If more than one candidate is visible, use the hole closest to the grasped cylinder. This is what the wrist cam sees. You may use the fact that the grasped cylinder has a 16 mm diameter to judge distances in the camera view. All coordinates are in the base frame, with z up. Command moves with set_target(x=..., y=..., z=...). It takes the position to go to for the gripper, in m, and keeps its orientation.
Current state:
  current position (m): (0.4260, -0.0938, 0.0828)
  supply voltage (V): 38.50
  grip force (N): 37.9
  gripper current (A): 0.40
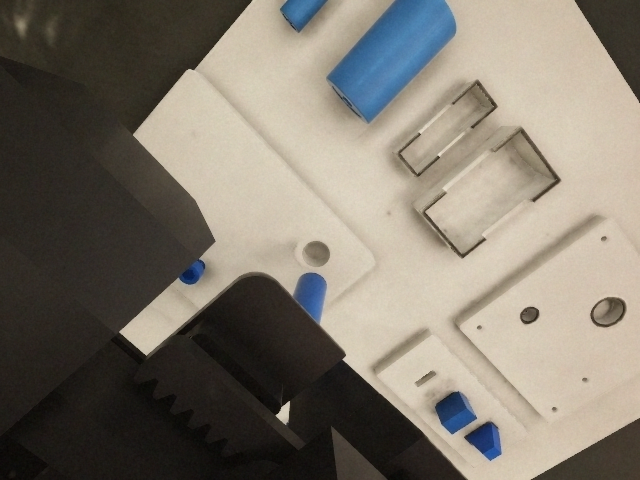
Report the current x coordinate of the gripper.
0.4260 m

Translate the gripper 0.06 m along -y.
set_target(x=0.4260, y=-0.1538, z=0.0828)
